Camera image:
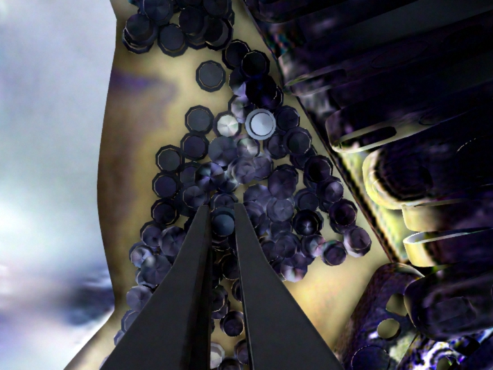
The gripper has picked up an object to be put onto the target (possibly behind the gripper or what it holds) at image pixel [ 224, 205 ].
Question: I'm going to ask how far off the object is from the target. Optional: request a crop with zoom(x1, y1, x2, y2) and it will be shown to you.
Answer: zoom(170, 190, 270, 290)
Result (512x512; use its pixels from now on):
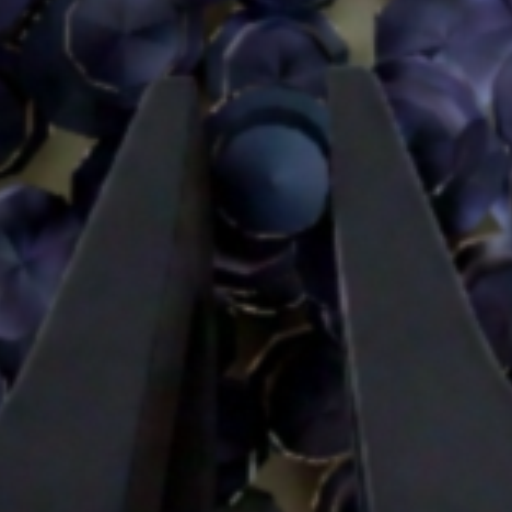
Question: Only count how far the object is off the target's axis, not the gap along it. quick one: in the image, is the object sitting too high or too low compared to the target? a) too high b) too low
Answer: b
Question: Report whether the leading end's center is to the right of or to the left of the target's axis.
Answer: left
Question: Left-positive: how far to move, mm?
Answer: -0.9 mm
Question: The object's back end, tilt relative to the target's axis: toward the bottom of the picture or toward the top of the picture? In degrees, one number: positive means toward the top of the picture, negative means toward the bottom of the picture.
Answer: -3
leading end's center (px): (272, 159)
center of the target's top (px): (279, 81)
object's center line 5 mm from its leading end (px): (271, 180)
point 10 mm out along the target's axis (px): (284, 110)
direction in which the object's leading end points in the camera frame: [-0.05, -0.22, 0.97]
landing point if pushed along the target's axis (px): (269, 134)
